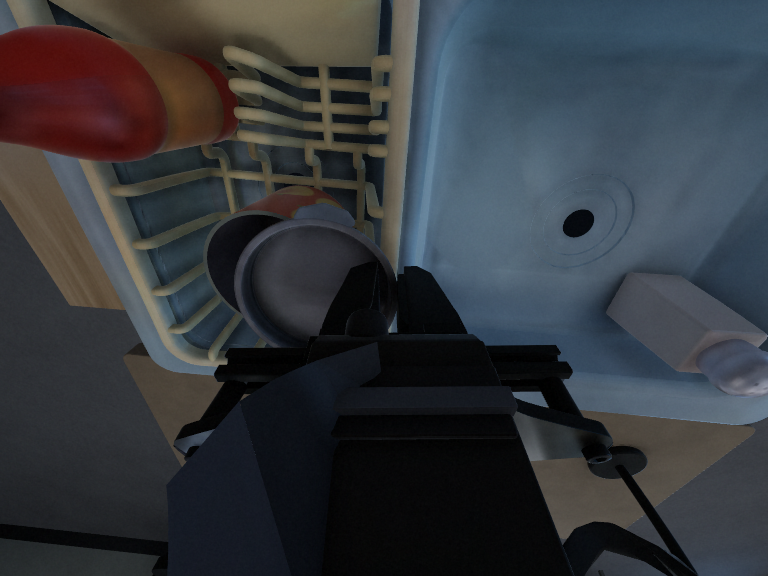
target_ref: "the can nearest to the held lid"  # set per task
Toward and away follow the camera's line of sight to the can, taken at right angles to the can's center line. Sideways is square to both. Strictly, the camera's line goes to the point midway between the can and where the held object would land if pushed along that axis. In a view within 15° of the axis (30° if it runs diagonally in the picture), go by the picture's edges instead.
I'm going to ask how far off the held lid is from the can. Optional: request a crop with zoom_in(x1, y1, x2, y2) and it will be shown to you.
zoom_in(30, 0, 480, 450)
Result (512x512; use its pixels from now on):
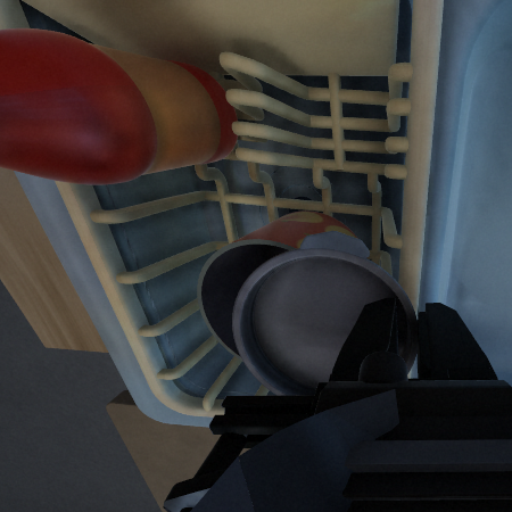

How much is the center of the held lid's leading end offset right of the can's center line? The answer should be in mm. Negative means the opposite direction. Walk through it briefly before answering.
Leading end at [331, 329], can at [275, 316]
Gap along the axis ≈ 9.8 mm
Pushed straight in, it lands at [337, 316]
Its miss has a component of 52.0 px right
Scale that way ≈ 2.54 px/mm
Offset = 52.0 / 2.54 = 20.5 mm
Final answer: 20.5

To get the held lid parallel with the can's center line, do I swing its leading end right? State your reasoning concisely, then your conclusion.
Leading end at [331, 329]
10 mm back along its center line: [326, 342]
If it were straight, that would be at [324, 344]
The difference has a component of 0.8 px right
At about 2.87 px/mm, that's 0.8 / 2.87 = 0.3 mm
Its tail end leans asin(0.3 / 10) = 2° that way, so its leading end points left
Final answer: Yes

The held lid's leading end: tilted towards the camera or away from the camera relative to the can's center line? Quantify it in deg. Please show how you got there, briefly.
Leading end at [331, 329]
10 mm back along its center line: [326, 342]
If it were straight, that would be at [324, 344]
The difference has a component of 2.9 px towards the camera
At about 2.3 px/mm, that's 2.9 / 2.3 = 1.3 mm
Its tail end leans asin(1.3 / 10) = 7° that way, so its leading end points away from the camera
Final answer: 7° away

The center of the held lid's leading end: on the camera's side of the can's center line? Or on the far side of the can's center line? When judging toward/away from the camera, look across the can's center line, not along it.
Camera's side

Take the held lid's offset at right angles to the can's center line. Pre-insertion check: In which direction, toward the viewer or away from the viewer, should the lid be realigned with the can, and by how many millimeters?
Away from the viewer, 15.9 mm

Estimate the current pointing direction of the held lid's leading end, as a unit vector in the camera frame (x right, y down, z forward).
[-0.03, -0.44, 0.90]

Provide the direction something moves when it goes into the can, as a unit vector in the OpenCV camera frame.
[0.07, -0.51, 0.85]
